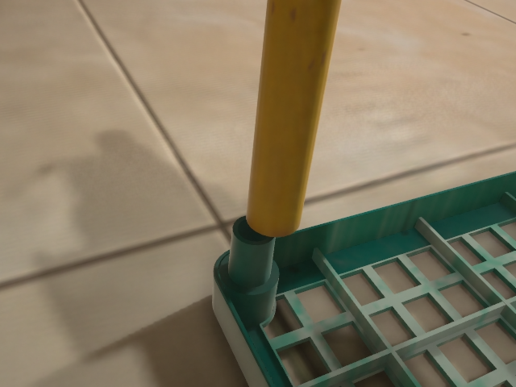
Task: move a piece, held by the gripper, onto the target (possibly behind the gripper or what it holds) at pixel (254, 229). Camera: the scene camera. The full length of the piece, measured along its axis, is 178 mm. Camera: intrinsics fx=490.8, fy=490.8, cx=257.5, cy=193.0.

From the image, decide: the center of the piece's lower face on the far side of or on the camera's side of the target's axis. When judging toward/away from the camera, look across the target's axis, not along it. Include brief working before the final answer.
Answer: Bottom at [273, 218], target at [254, 229]
Gap along the axis ≈ 2.5 mm
Pushed straight on, it lands at [272, 223]
Its miss has a component of 8.3 px away from the camera
Scale that way ≈ 1.91 px/mm
Offset = 8.3 / 1.91 = 4.3 mm
So: Far side
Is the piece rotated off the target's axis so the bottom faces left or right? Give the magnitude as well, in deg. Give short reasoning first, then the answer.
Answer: Bottom at [273, 218]
50 mm back along its center line: [291, 90]
If it were straight, that would be at [292, 93]
The difference has a component of 1.0 px left
At about 3.39 px/mm, that's 1.0 / 3.39 = 0.3 mm
Its rear end leans asin(0.3 / 50) = 0° that way
So: 0°
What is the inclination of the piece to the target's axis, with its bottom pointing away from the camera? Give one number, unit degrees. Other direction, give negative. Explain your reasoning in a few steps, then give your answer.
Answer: Bottom at [273, 218]
50 mm back along its center line: [291, 90]
If it were straight, that would be at [292, 93]
The difference has a component of 2.6 px away from the camera
At about 1.59 px/mm, that's 2.6 / 1.59 = 1.6 mm
Its rear end leans asin(1.6 / 50) = 2° that way, so its bottom points towards the camera
So: -2
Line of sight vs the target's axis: 46°
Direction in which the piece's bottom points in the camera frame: [-0.09, 0.79, 0.61]
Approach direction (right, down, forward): [-0.09, 0.77, 0.63]
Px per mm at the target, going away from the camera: 1.9
